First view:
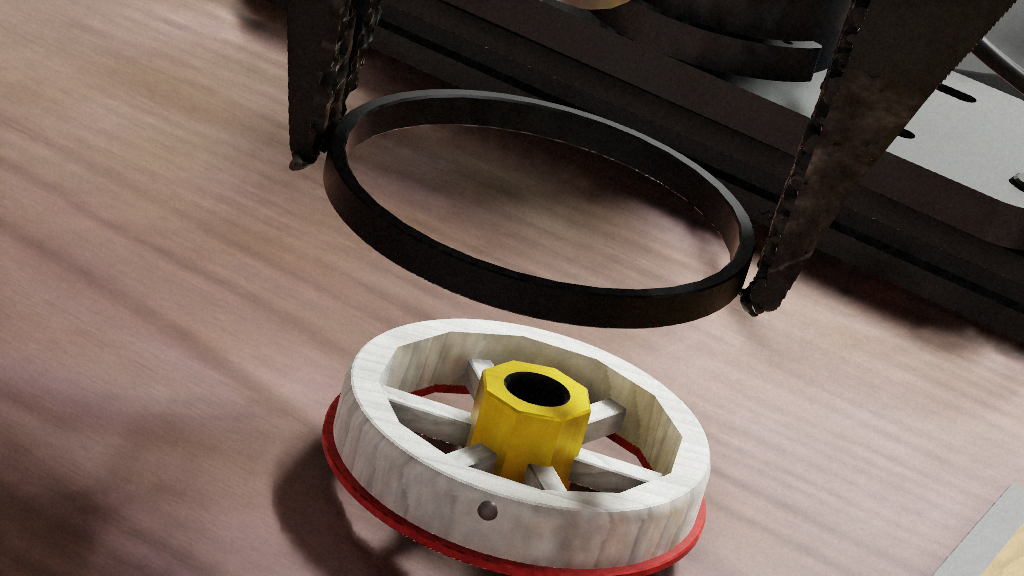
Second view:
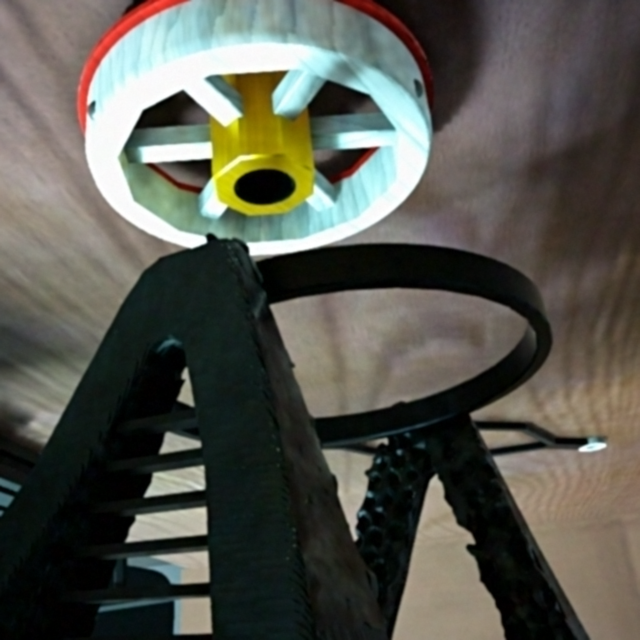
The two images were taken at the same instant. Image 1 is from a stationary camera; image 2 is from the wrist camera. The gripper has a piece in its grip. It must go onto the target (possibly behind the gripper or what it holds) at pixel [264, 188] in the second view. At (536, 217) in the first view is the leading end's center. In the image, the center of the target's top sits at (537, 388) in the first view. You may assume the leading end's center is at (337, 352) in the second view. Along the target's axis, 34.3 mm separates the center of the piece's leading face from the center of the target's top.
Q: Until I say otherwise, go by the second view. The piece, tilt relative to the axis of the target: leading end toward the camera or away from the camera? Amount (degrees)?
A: away, 1°

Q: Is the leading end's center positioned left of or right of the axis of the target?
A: right

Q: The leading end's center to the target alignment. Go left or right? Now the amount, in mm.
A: left, 10.5 mm

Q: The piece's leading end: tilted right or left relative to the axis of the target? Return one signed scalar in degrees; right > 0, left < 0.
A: -1

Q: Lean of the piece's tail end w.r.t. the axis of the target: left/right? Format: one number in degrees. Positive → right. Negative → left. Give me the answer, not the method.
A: 1

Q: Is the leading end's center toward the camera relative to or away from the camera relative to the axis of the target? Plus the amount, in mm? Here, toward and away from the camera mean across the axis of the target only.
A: away, 2.5 mm

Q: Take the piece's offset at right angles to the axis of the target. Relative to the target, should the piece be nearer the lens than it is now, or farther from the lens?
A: Nearer
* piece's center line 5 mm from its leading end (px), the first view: (543, 191)
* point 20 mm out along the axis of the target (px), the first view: (565, 287)
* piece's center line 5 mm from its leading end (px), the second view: (340, 379)
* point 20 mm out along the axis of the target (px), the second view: (271, 279)
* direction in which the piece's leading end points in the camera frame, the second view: [-0.11, -0.89, 0.44]
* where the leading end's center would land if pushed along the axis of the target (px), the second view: (318, 190)
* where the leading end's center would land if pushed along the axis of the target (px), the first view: (488, 395)
